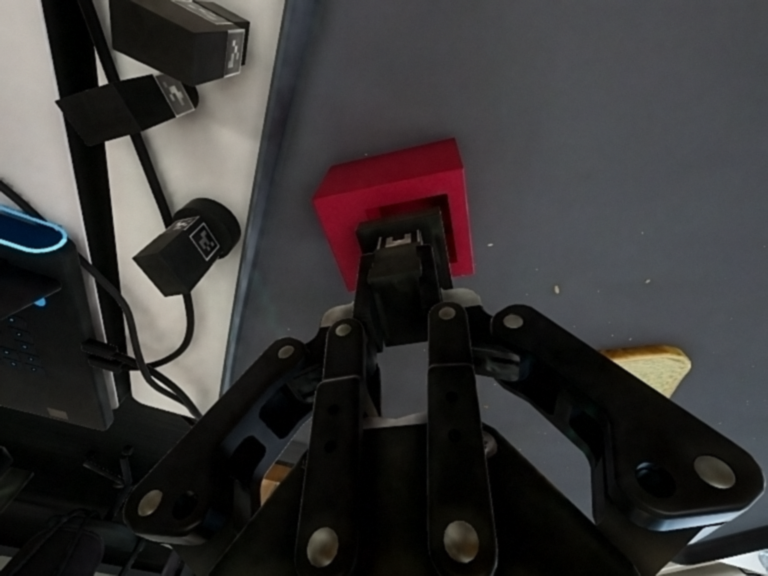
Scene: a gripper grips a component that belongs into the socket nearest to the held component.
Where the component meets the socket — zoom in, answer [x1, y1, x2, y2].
[290, 140, 550, 400]
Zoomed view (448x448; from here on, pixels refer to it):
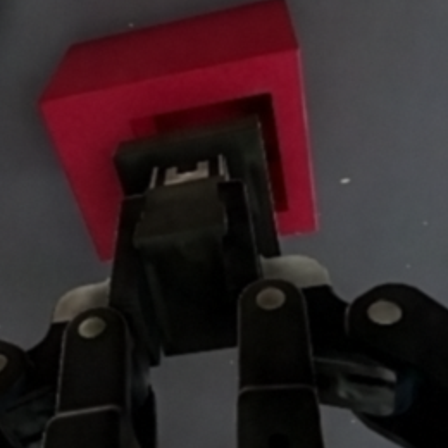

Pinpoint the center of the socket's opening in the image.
(212, 167)

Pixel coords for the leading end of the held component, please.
(201, 190)

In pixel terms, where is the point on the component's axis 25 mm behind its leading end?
(198, 226)

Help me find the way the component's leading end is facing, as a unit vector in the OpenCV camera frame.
[0.08, -0.49, 0.87]

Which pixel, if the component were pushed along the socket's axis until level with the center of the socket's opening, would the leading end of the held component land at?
(201, 178)

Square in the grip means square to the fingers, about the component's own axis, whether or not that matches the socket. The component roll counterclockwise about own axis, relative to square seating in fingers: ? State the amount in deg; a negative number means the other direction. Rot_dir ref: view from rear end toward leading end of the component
1

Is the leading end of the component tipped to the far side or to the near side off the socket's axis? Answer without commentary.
far side

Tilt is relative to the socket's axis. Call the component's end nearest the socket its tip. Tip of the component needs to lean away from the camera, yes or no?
No

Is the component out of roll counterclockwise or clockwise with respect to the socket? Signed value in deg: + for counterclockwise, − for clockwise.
0

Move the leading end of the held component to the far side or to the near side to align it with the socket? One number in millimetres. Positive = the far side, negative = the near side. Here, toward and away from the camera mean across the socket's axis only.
-4.0

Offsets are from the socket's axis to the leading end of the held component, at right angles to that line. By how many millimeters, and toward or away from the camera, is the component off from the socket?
4.0 mm away from the camera.
